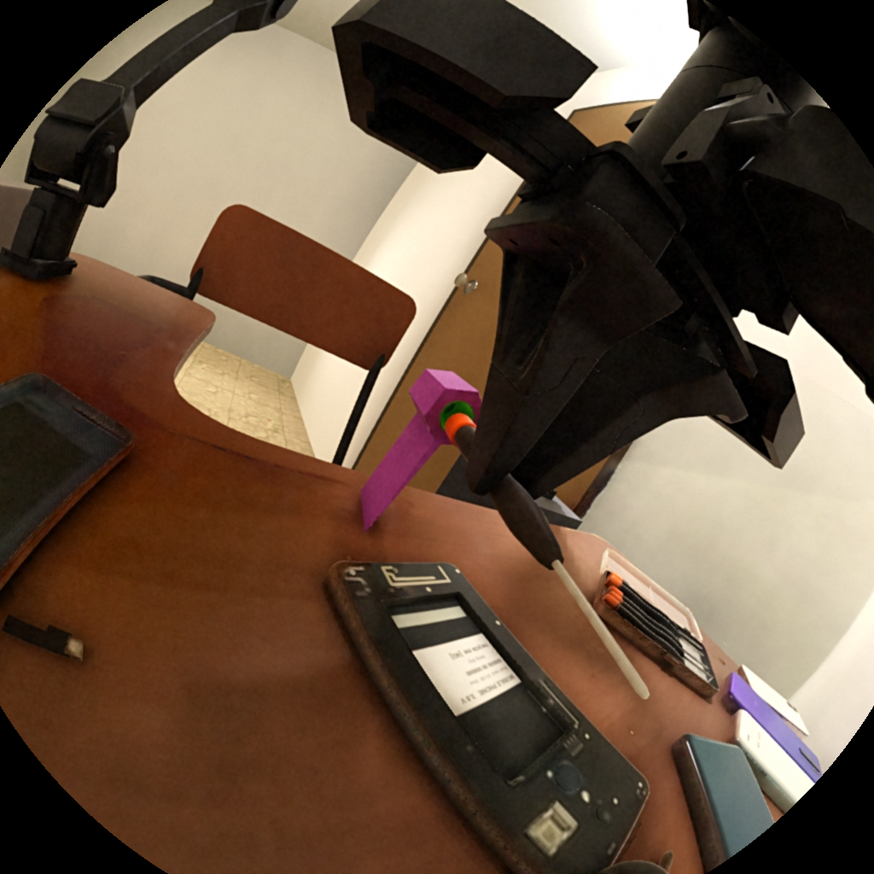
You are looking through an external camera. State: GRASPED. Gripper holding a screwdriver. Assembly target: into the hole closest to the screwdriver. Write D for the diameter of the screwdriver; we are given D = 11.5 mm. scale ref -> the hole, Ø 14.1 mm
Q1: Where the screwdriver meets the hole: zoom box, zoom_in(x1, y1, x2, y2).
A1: zoom_in(420, 380, 520, 480)
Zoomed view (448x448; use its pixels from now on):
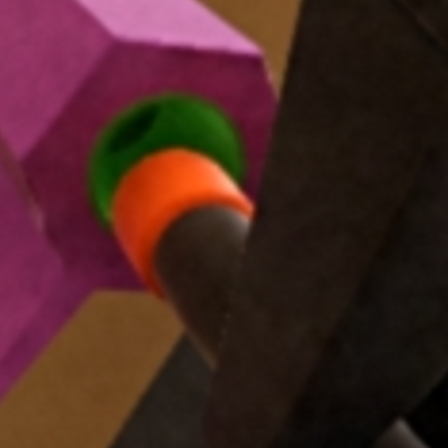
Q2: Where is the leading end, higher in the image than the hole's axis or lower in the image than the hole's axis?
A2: Lower
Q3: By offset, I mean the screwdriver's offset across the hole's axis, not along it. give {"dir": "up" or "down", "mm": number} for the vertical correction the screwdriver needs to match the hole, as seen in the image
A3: {"dir": "up", "mm": 2.9}
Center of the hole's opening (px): (167, 172)
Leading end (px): (167, 203)
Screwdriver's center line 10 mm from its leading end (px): (198, 244)
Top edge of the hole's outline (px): (169, 100)
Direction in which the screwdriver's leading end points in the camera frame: [-0.22, -0.40, 0.89]
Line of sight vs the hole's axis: 26 degrees
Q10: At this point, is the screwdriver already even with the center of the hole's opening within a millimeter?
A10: Yes
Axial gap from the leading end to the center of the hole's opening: 0.4 mm
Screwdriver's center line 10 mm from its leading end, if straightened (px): (200, 242)
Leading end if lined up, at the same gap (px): (169, 174)
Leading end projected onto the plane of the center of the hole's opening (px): (166, 201)
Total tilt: 2 degrees
